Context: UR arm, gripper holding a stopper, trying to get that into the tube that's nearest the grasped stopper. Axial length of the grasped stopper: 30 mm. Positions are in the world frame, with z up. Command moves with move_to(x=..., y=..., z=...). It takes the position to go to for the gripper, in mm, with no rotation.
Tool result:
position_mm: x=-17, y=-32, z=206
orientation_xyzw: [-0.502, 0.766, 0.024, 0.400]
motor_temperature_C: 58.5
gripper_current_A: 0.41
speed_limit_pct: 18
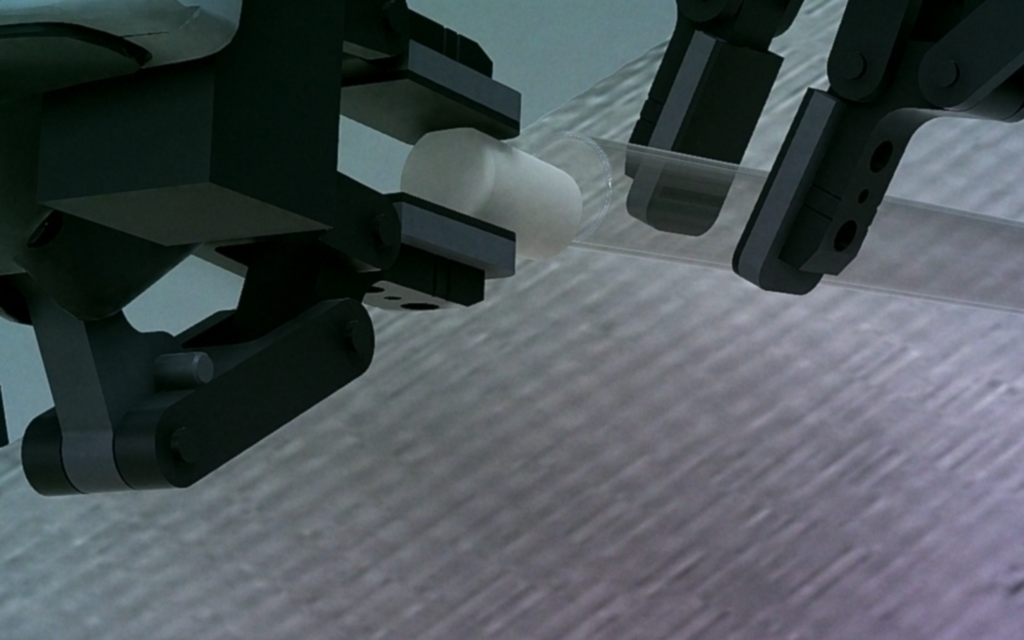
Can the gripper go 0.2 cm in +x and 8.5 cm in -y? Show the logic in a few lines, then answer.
Now at x=-17, y=-32, z=206
Move by x=2, y=-85, z=0
x: -17 + 2 = -15
y: -32 - 85 = -117
z: 206 + 0 = 206
So: move_to(x=-15, y=-117, z=206)
